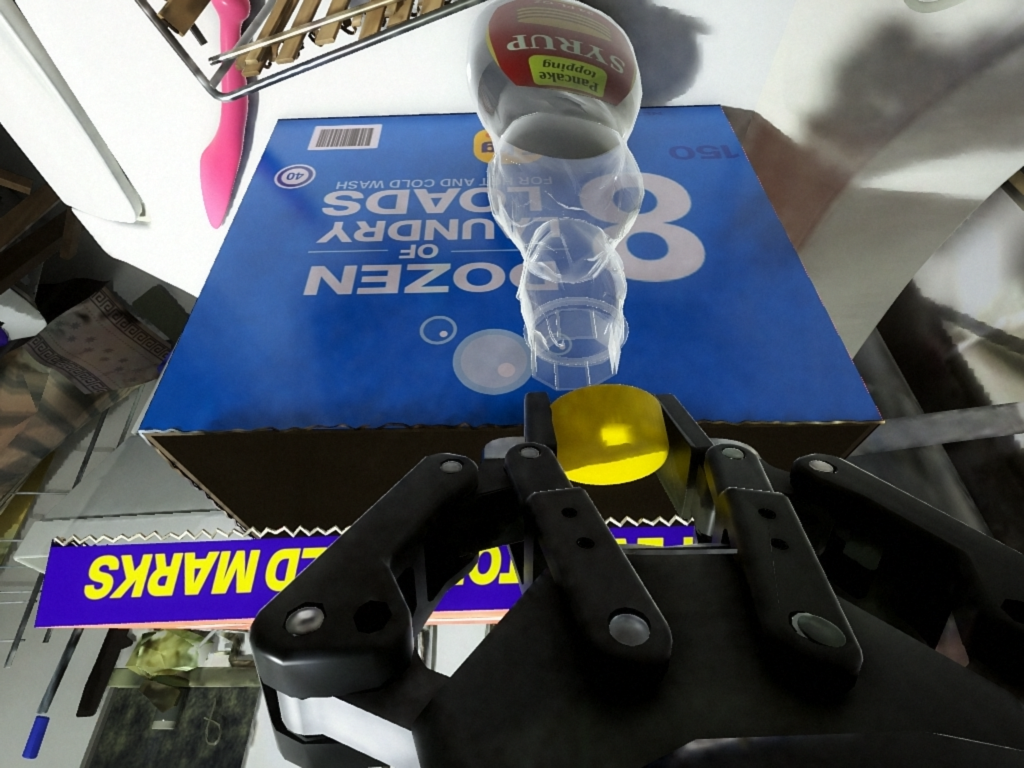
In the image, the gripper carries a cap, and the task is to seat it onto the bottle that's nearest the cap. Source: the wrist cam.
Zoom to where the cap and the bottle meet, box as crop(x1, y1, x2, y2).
crop(490, 250, 720, 480)
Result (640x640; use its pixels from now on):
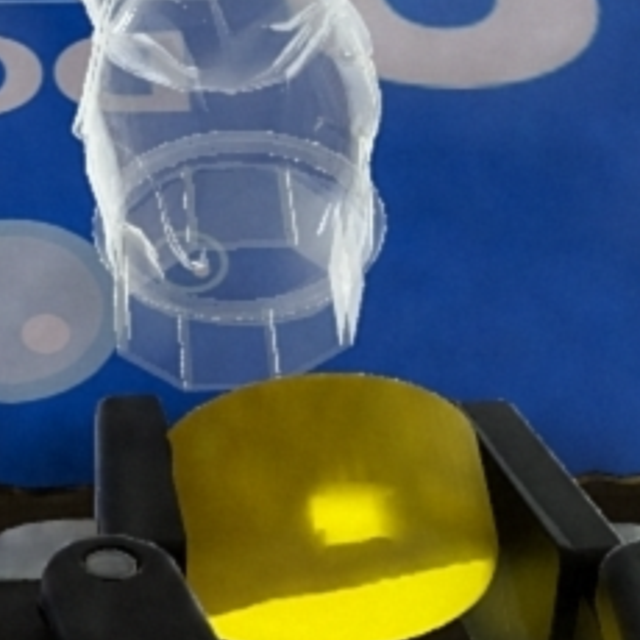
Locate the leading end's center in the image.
(312, 461)
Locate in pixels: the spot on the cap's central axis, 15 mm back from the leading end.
(329, 584)
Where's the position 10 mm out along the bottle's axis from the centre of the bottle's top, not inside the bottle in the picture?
(243, 389)
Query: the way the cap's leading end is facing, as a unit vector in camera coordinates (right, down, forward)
[-0.02, -0.81, 0.58]
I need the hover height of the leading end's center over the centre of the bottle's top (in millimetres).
20.1 mm
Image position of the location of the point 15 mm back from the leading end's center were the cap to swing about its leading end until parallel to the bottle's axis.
(328, 583)
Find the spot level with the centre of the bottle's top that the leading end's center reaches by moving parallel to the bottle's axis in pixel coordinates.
(294, 317)
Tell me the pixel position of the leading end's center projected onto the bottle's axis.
(251, 464)
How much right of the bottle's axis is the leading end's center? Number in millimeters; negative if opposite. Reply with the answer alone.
6.7
